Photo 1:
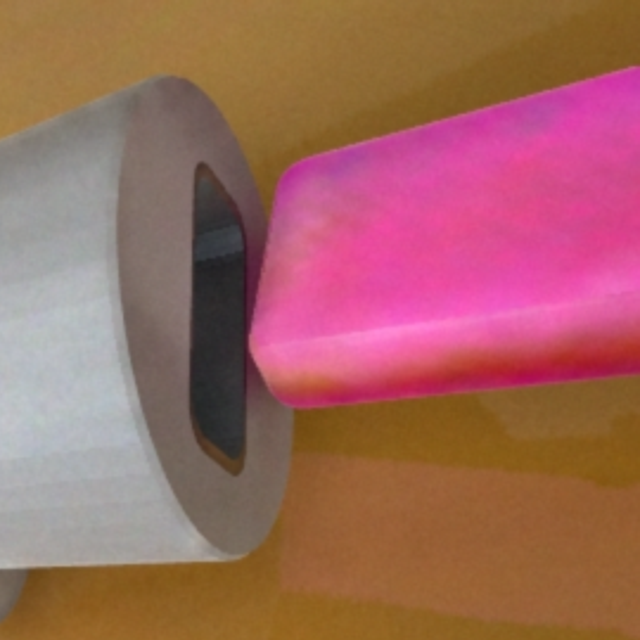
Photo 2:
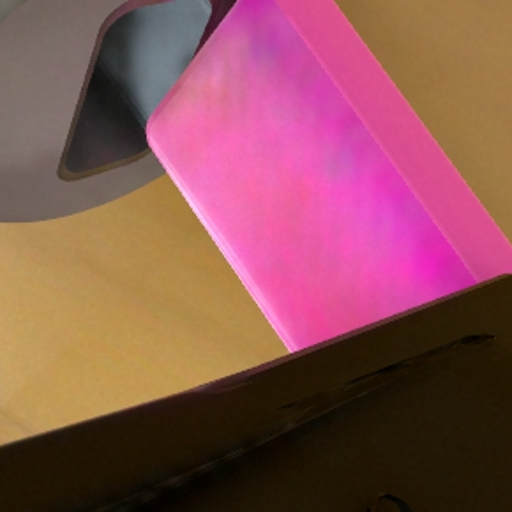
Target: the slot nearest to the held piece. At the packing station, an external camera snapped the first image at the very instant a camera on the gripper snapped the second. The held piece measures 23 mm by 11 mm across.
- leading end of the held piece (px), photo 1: [272, 287]
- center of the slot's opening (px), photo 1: [220, 318]
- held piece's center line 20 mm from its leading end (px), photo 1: [569, 231]
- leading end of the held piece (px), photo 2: [221, 51]
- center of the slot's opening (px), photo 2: [135, 91]
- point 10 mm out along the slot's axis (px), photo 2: [191, 169]
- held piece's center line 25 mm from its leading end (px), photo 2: [365, 256]
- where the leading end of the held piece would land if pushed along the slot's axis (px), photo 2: [210, 36]
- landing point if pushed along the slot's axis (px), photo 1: [248, 292]
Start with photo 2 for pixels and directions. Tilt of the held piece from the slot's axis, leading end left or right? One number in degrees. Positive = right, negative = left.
+1
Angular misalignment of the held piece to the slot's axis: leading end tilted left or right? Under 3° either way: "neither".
neither
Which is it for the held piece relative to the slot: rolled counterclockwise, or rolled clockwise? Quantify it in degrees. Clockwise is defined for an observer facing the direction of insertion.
clockwise, 15°
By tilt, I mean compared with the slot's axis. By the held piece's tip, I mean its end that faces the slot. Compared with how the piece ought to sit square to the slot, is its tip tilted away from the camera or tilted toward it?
Toward it
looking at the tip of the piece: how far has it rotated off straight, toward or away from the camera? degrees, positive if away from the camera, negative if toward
-2°
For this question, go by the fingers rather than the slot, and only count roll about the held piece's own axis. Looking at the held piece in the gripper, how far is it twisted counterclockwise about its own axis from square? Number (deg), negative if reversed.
-7
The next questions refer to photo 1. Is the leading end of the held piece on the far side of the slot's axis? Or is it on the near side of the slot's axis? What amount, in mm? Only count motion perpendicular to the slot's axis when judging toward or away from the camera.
far side, 9.0 mm
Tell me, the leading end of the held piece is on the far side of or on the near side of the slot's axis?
far side
